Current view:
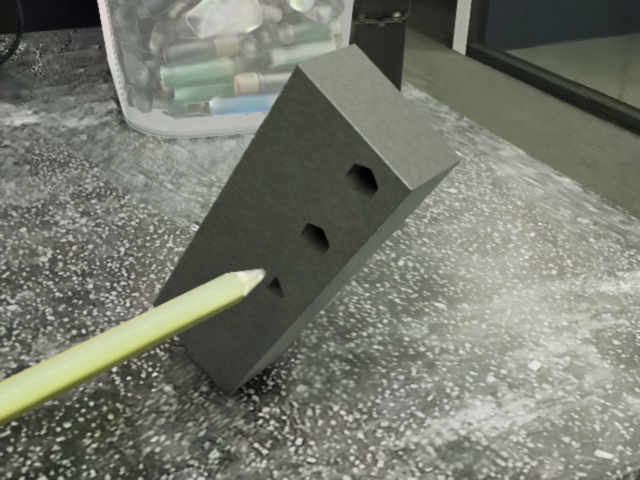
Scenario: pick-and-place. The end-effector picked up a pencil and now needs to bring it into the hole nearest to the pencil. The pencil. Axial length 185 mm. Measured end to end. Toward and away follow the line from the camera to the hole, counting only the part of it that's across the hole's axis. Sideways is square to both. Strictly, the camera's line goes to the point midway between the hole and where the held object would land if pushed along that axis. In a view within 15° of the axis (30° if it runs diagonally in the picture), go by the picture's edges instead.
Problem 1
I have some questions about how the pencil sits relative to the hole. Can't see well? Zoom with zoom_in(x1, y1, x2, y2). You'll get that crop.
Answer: zoom_in(200, 160, 390, 350)
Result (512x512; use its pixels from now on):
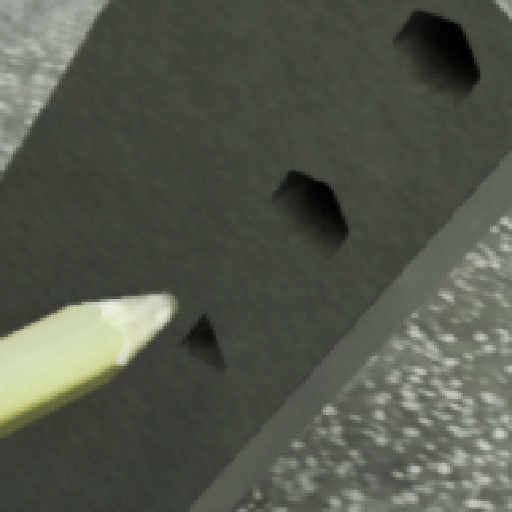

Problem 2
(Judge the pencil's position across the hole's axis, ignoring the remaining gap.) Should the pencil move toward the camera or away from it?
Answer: toward

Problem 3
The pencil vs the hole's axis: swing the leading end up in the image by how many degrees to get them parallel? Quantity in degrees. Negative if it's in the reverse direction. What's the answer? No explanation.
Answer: 4

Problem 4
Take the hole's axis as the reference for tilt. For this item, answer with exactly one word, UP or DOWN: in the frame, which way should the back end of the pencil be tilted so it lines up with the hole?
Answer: DOWN

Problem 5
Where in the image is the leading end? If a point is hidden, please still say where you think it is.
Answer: (172, 302)

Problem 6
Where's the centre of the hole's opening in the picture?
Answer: (309, 215)

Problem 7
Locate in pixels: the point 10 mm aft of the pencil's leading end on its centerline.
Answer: (99, 338)

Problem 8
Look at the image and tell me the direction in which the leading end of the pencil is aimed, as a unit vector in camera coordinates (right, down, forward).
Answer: [0.66, -0.32, 0.68]

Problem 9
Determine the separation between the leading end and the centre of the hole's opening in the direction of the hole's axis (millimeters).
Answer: 20

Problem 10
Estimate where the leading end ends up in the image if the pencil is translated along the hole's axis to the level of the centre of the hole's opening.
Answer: (300, 224)
